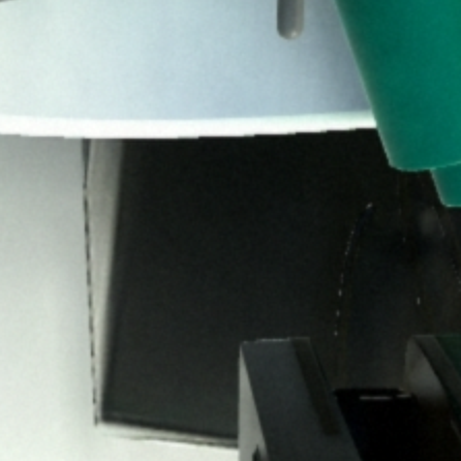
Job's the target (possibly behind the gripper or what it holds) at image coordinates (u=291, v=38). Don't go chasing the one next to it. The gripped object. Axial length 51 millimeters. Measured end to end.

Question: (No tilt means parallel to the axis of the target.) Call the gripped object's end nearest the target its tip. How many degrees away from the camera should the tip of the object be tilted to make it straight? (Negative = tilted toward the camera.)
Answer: 4°

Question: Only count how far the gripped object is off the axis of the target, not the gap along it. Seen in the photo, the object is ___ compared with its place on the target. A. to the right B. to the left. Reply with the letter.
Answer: A

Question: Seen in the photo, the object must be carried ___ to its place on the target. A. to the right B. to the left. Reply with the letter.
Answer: B

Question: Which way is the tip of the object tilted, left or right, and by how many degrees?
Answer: Right, 2 degrees

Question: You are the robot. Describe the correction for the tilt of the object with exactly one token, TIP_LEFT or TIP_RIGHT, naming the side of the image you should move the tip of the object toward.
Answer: TIP_LEFT

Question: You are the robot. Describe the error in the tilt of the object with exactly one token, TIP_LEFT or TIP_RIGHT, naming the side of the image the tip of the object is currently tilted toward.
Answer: TIP_RIGHT
